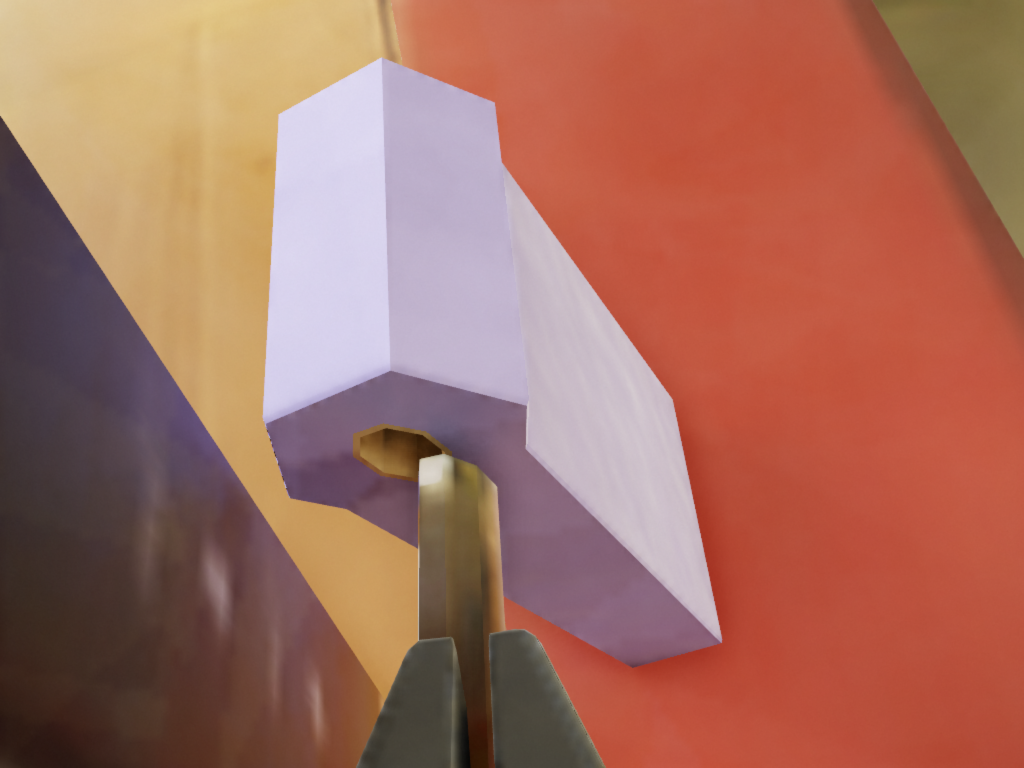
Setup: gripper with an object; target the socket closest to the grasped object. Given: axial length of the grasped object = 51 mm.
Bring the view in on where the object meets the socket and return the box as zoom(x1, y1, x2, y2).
zoom(270, 388, 650, 768)
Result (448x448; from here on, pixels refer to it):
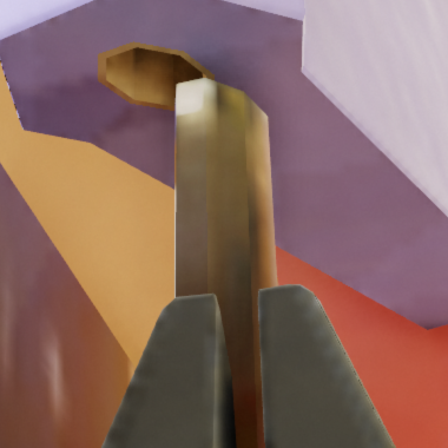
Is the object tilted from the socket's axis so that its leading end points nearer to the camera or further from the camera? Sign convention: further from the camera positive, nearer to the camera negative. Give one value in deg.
8
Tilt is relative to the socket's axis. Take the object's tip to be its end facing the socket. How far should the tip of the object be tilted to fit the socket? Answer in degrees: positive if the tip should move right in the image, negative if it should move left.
-2°
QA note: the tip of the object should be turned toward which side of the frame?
Left
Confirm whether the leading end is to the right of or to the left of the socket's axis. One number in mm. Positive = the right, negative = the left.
5.2
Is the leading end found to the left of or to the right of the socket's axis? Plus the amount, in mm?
5.2 mm right
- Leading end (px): (221, 105)
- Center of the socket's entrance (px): (156, 78)
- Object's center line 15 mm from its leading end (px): (225, 266)
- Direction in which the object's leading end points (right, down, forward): [-0.06, -0.73, 0.68]
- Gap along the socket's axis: 2.9 mm
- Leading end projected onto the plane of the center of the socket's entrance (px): (219, 74)
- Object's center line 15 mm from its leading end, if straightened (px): (232, 277)
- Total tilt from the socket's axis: 8 degrees
